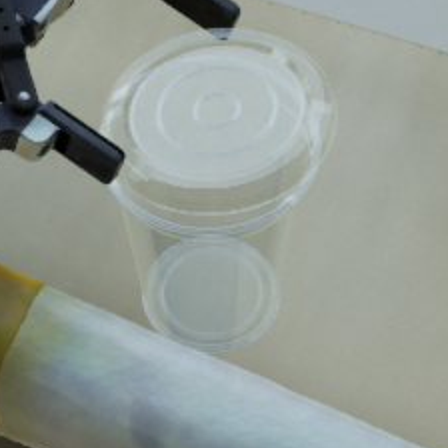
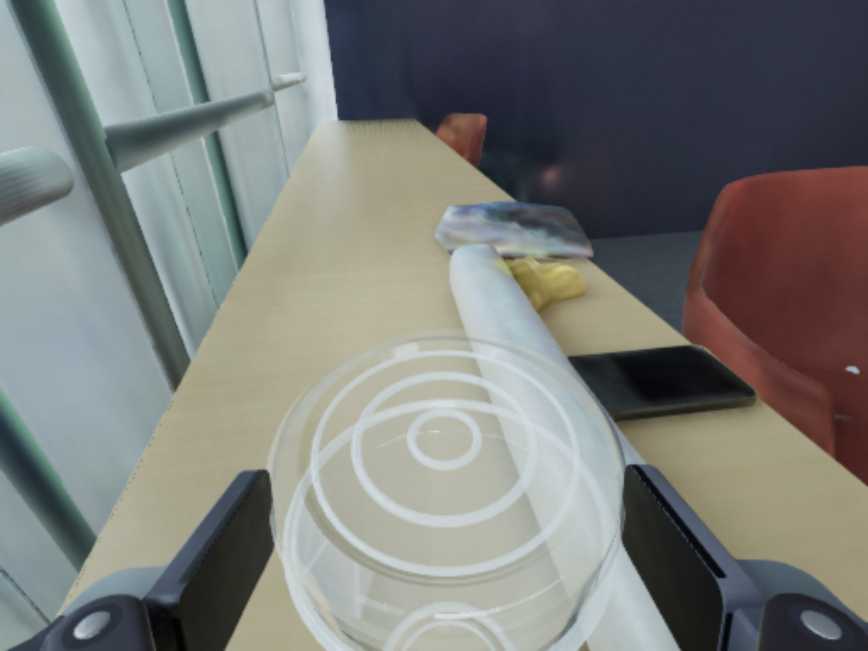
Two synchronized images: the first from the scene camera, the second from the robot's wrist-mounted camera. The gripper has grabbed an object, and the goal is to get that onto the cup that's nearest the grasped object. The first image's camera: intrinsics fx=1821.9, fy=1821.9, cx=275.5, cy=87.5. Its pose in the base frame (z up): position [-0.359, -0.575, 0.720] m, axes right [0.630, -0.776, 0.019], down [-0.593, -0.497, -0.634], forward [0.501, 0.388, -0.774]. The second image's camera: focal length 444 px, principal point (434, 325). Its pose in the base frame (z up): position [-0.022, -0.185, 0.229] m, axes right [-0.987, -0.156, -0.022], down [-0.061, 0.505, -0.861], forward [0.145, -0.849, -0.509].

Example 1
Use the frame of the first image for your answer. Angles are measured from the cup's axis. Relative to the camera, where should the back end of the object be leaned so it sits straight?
Toward the camera
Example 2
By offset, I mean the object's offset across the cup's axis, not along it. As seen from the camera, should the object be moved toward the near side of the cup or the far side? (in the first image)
far
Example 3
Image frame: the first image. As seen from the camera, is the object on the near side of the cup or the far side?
near
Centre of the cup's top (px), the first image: (209, 140)
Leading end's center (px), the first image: (219, 123)
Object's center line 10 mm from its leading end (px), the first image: (216, 106)
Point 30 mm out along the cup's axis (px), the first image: (208, 94)
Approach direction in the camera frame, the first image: [-0.02, 0.63, 0.77]
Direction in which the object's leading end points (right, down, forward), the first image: [0.09, 0.68, 0.73]
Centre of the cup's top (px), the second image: (448, 500)
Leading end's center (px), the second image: (444, 455)
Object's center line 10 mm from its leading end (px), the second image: (444, 432)
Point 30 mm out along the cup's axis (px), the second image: (447, 422)
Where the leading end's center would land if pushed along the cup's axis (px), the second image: (445, 487)
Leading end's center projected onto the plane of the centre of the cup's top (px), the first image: (219, 143)
